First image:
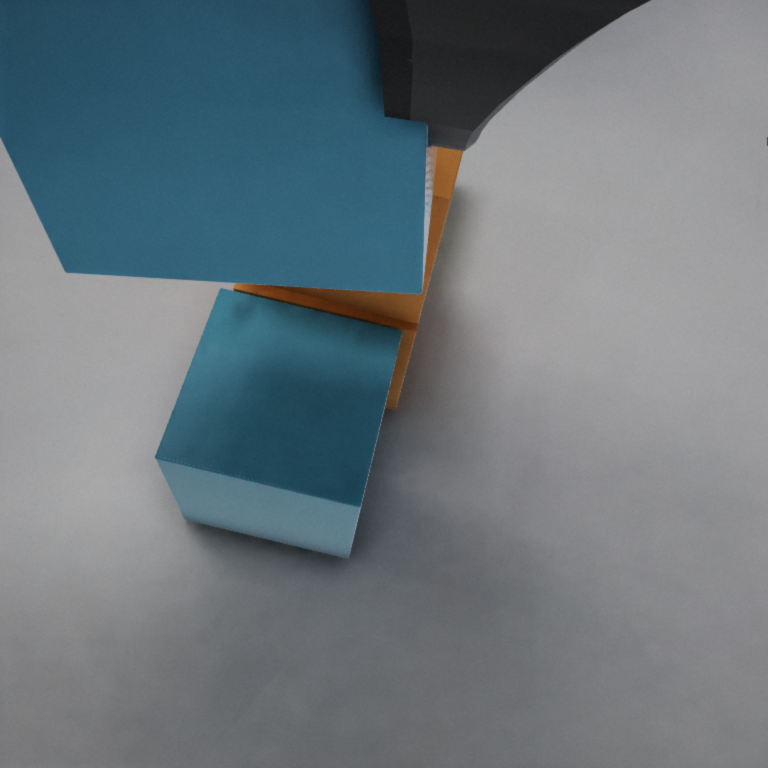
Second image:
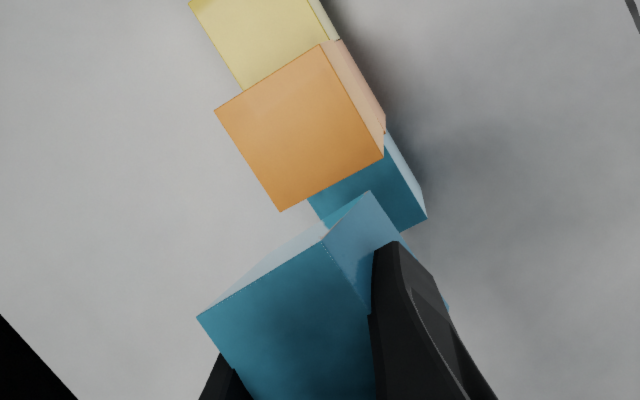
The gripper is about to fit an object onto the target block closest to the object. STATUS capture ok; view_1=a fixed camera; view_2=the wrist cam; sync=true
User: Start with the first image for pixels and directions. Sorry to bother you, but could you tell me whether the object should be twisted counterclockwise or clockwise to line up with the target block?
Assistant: Clockwise
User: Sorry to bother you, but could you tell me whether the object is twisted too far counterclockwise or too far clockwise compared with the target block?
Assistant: Counterclockwise
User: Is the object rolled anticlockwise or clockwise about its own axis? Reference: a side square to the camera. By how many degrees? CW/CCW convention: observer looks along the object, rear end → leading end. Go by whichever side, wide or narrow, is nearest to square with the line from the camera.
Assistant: clockwise, 17°
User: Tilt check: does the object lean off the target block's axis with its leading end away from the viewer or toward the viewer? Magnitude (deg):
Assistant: toward, 12°
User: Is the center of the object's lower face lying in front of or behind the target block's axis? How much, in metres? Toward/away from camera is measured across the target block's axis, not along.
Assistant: in front, 0.0003 m
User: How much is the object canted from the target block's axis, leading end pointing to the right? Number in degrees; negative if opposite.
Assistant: 6
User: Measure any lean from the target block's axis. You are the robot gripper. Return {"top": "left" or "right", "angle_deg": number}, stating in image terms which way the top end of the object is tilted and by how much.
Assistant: {"top": "left", "angle_deg": 6}
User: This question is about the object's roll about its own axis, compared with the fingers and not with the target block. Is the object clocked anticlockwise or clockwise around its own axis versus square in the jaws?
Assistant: anticlockwise
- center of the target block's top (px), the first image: [285, 390]
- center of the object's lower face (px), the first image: [275, 173]
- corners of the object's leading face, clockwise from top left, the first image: [165, 82], [443, 92], [422, 296], [64, 274]
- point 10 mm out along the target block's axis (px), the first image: [285, 366]
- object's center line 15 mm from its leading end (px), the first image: [256, 59]
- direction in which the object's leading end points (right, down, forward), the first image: [0.02, 0.62, 0.79]
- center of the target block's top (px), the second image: [362, 202]
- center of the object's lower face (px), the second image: [354, 278]
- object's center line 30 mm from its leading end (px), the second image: [319, 332]
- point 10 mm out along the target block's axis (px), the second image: [361, 211]
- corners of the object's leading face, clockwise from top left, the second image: [268, 253], [369, 189], [450, 307], [340, 356]
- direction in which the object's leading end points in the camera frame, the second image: [0.34, -0.28, 0.90]
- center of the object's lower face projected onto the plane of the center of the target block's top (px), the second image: [362, 203]
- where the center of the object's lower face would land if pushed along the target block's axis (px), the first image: [284, 391]
